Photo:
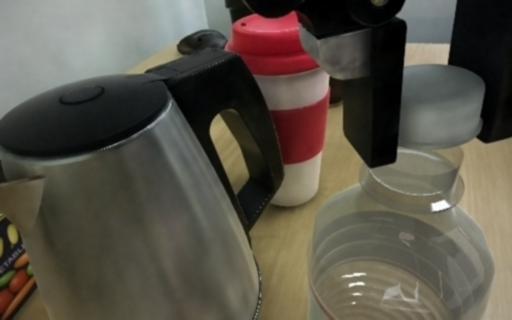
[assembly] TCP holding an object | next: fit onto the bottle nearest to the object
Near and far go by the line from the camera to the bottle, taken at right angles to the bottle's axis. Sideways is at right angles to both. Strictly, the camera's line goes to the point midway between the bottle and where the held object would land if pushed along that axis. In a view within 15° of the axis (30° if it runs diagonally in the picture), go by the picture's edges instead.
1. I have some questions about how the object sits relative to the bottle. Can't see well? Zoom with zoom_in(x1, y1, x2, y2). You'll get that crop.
zoom_in(312, 40, 512, 240)
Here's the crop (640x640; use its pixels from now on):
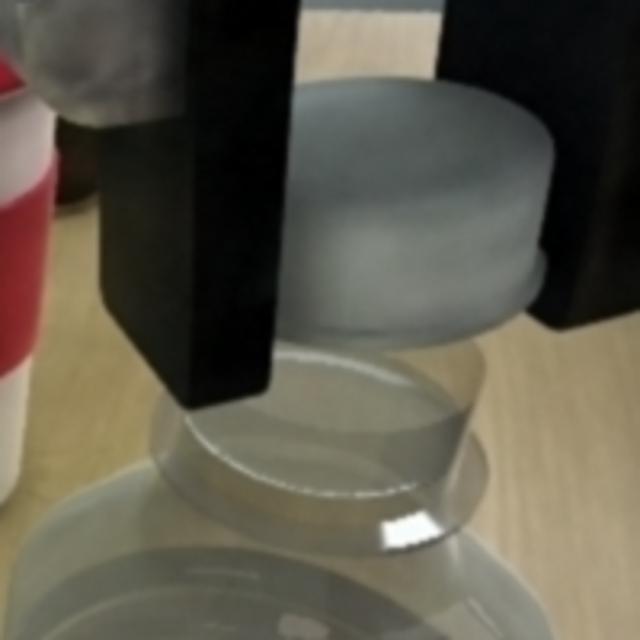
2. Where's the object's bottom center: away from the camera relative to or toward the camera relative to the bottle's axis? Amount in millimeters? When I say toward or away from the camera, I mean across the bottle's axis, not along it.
Away, 2.2 mm
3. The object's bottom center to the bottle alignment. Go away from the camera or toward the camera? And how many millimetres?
Toward, 2.2 mm
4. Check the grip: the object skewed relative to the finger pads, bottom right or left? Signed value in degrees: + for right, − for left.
0.0
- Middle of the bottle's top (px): (318, 409)
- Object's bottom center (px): (349, 261)
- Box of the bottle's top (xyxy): [180, 336, 466, 498]
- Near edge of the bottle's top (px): (299, 493)
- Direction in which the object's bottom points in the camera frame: [0.17, 0.81, 0.56]
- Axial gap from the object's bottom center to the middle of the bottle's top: 15.1 mm
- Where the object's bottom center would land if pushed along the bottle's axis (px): (319, 396)
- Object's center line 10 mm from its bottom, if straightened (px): (371, 157)
